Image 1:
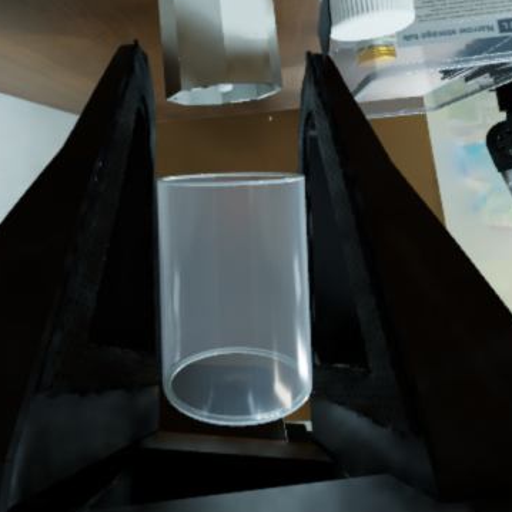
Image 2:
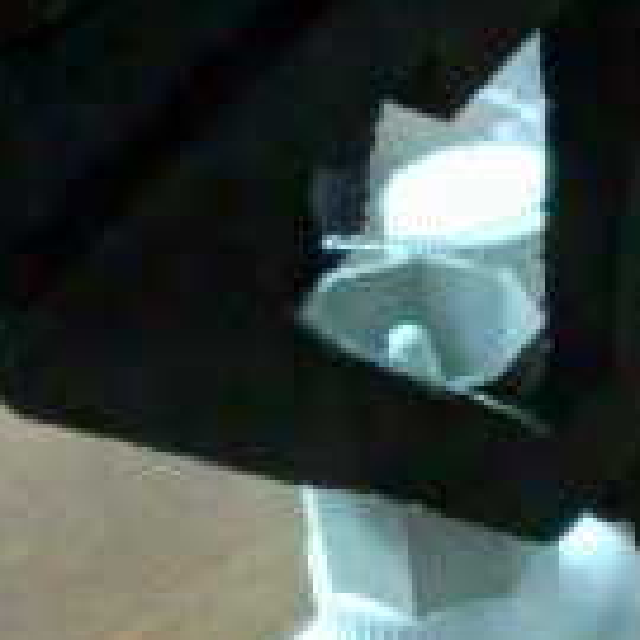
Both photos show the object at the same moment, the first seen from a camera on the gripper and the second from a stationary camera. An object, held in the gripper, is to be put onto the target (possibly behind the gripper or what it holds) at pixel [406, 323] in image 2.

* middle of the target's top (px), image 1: (224,94)
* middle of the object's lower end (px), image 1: (230,176)
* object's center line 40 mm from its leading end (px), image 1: (236,374)
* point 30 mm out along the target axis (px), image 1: (238,235)
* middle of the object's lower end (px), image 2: (388,158)
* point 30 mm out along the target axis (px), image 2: (366,28)
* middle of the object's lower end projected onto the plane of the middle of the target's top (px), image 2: (410,325)
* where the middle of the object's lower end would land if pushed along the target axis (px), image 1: (222,95)
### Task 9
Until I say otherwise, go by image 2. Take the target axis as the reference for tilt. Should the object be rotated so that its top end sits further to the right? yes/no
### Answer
no
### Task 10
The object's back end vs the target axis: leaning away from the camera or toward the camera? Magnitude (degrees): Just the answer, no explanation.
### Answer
toward, 1°
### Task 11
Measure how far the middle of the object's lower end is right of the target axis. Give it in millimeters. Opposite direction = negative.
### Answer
0.3
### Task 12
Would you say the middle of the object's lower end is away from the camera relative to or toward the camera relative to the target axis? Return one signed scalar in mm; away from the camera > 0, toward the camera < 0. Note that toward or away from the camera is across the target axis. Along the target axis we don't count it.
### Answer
-0.5
